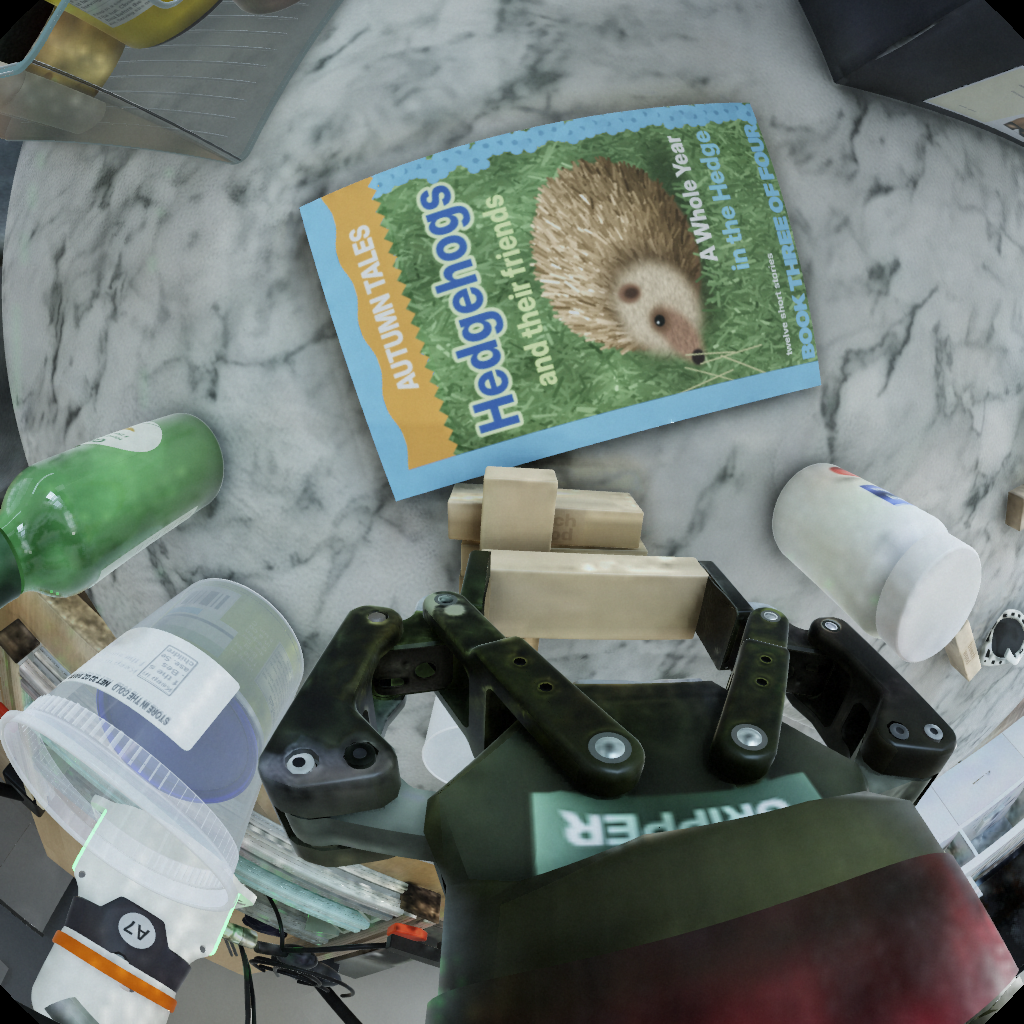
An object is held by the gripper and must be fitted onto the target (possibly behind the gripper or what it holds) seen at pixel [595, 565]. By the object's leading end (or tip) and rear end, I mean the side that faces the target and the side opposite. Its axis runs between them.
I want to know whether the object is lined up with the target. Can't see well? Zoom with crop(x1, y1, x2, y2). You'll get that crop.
crop(410, 420, 750, 760)
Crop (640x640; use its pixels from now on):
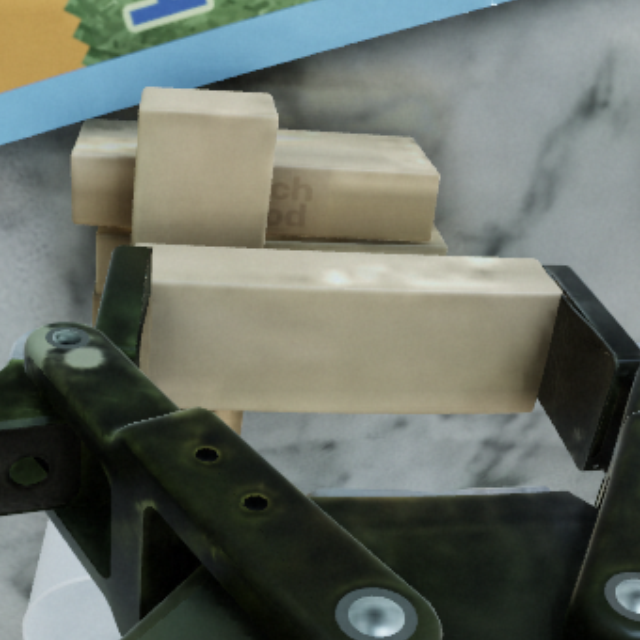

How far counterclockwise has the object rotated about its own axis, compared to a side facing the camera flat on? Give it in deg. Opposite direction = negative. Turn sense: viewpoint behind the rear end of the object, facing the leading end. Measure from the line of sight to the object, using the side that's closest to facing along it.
-21

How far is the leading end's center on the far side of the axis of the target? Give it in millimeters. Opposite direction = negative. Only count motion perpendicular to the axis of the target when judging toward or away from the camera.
-6.0

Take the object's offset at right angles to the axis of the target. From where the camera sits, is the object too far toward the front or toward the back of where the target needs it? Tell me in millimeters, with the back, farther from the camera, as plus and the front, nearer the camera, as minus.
-6.0 mm

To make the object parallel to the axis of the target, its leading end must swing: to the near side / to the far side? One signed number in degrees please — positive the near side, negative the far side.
1

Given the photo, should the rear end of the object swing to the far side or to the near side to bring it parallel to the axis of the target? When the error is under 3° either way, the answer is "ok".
ok

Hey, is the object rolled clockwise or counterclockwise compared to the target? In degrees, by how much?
0°

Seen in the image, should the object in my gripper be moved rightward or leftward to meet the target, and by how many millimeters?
Rightward, 5.0 mm

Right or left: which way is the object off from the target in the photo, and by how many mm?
Left, 5.0 mm
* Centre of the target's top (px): (350,274)
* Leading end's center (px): (335,312)
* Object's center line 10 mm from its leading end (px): (343,339)
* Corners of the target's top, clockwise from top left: (253,239), (450,245), (439,307), (248,302)
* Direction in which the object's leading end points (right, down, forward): [0.01, -0.33, 0.94]
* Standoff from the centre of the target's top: 23.3 mm
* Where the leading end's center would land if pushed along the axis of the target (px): (319,258)
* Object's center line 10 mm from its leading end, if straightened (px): (343,340)
